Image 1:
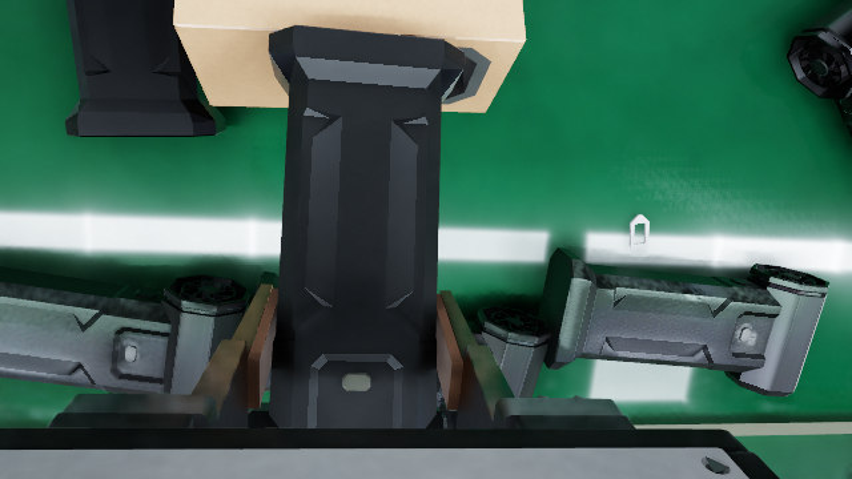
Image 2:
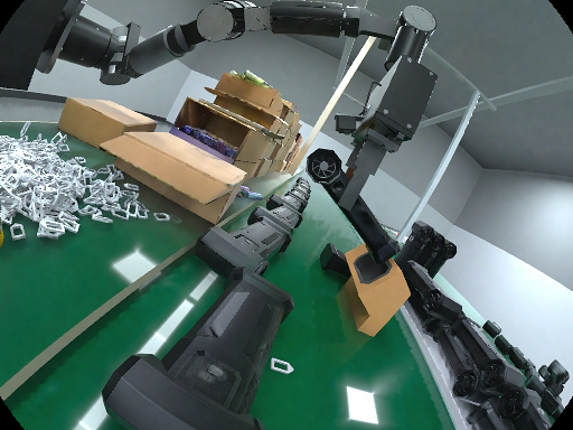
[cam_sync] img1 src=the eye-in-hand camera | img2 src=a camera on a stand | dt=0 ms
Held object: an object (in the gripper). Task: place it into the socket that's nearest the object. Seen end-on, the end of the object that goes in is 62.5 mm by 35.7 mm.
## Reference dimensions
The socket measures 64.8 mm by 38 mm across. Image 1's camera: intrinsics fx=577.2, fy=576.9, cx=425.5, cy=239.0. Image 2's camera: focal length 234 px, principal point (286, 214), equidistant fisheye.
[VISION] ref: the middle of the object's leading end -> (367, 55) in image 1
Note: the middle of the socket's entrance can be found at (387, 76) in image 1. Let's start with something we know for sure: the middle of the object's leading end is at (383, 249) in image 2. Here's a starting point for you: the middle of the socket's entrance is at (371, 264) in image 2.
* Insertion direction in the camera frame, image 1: [-0.05, -0.97, 0.23]
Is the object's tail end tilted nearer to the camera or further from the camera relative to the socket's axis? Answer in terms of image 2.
Further
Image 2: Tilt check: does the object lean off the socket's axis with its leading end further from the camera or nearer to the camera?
Nearer
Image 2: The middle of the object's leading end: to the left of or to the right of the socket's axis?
Right
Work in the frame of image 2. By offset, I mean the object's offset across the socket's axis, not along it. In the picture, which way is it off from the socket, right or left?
right
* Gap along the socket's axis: 6 mm
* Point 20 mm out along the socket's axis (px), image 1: (389, 124)
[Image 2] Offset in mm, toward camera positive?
-11 mm
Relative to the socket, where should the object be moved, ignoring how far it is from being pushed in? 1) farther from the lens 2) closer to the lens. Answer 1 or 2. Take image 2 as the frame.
2
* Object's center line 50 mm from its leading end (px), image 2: (363, 220)
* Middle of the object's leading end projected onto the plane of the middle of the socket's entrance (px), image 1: (367, 40)
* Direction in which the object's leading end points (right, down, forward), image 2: [0.62, 0.78, 0.09]
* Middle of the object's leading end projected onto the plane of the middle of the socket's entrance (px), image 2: (384, 253)
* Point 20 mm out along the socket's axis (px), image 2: (365, 252)
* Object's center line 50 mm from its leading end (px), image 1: (361, 200)
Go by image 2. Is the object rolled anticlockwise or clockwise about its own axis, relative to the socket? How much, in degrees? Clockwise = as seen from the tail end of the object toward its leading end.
0°
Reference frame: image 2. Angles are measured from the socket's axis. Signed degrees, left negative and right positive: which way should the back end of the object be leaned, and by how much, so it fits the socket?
+8°
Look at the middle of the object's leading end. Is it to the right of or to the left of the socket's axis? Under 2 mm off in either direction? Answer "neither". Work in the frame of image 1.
Left
